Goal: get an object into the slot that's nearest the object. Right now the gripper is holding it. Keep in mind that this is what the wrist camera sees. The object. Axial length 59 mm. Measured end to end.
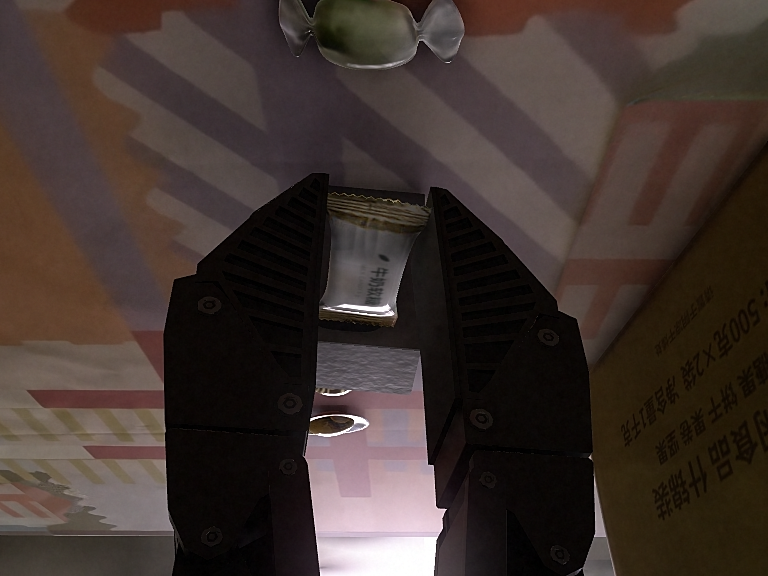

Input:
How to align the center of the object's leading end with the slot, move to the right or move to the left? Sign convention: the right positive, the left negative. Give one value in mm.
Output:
-2
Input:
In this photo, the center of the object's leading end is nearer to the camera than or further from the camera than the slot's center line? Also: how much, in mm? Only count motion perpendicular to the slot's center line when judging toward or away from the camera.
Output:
nearer, 2 mm
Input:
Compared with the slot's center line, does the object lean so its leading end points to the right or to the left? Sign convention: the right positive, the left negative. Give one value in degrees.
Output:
-4
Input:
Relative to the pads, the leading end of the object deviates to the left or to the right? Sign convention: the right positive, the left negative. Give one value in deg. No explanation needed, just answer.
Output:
+1
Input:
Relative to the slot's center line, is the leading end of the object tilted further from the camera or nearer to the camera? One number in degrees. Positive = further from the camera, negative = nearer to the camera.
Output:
-1
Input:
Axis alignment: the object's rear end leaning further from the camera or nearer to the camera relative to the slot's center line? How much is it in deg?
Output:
further, 1°
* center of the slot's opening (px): (347, 319)
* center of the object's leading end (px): (354, 322)
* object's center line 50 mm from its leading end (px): (374, 219)
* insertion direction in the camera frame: [-0.07, 0.56, 0.82]
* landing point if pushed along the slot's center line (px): (354, 326)
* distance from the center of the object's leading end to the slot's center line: 3 mm
